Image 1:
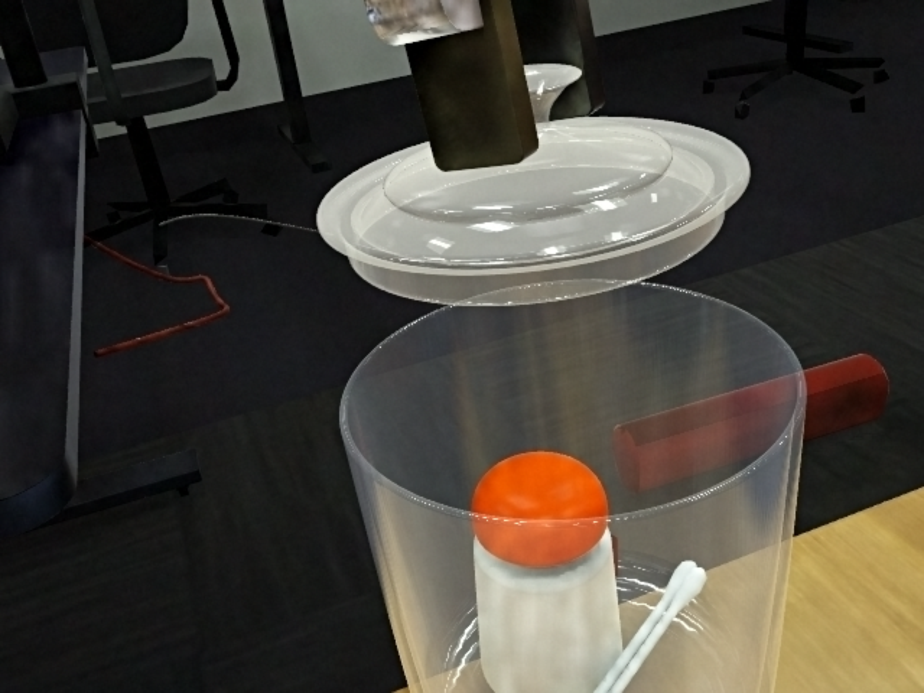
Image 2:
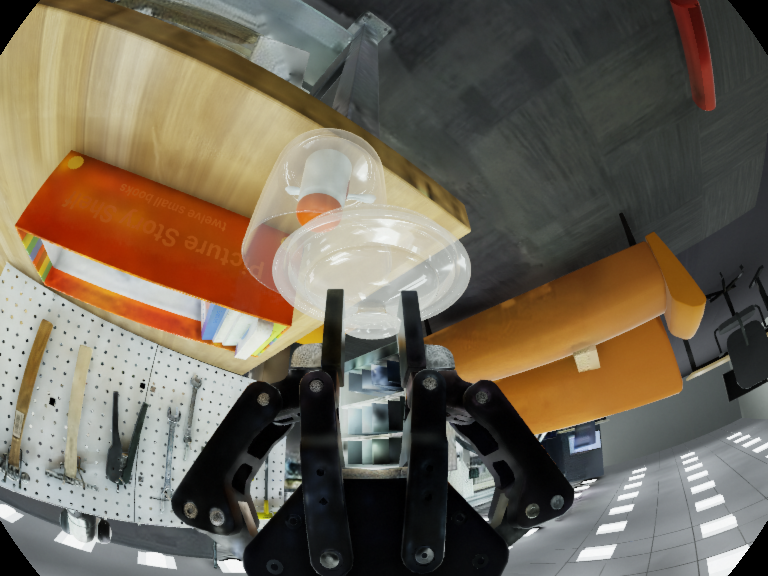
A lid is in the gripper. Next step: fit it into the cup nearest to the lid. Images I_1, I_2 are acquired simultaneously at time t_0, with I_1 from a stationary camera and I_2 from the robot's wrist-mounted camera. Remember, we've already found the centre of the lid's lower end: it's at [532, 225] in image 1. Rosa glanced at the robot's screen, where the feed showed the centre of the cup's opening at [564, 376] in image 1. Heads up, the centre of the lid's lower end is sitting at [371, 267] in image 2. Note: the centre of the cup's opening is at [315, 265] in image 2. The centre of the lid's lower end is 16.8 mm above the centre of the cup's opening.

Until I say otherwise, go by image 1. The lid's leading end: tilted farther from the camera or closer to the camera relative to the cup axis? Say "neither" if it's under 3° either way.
neither

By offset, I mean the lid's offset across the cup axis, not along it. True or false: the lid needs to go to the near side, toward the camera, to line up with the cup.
True

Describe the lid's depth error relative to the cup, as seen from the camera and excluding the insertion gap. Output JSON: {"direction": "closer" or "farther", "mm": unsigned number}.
{"direction": "farther", "mm": 39}

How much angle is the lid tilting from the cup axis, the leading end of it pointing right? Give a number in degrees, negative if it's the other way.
1

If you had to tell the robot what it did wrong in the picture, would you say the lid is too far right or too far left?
I'd say it's too far left.

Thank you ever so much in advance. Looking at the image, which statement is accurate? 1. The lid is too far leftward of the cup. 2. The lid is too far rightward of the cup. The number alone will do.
1
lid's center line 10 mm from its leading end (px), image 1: [527, 182]
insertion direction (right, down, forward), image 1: [0.12, 0.87, 0.47]
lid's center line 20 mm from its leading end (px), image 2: [371, 302]
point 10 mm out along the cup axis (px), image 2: [313, 279]
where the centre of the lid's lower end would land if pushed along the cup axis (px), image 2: [371, 240]
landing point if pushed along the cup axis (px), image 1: [538, 292]

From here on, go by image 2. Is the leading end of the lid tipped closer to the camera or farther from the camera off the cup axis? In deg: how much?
1° farther

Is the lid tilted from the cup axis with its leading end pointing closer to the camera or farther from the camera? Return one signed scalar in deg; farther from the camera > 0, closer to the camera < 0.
1
